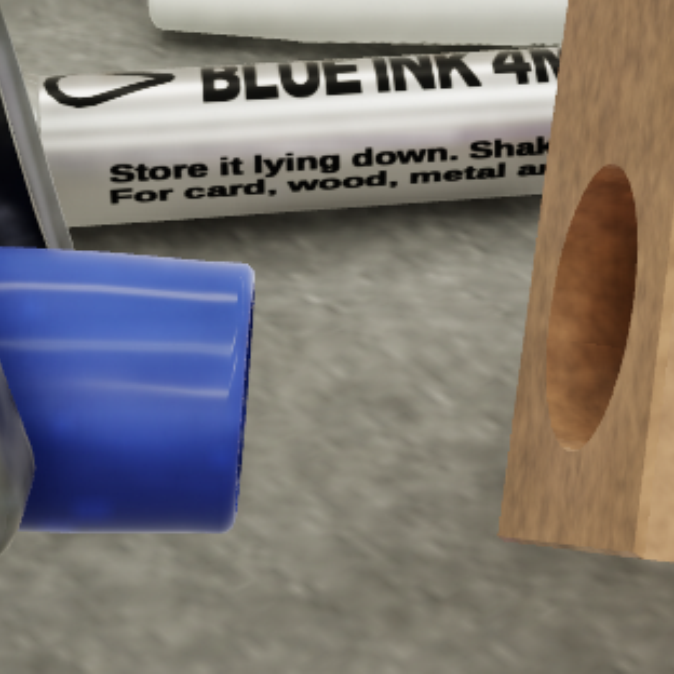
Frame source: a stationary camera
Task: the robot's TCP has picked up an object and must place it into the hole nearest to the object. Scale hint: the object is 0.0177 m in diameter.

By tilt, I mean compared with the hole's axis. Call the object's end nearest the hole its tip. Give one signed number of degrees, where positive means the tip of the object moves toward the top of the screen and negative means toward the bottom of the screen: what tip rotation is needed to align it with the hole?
-5
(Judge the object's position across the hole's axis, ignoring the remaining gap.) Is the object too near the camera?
No
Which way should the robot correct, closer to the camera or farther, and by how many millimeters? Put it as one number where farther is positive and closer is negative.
-1 mm
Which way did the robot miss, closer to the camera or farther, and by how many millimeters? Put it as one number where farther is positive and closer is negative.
+1 mm
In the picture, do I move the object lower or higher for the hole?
Move it higher in the picture.
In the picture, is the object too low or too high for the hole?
It's too low in the picture.
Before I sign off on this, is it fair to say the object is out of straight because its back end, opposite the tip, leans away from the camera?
Yes
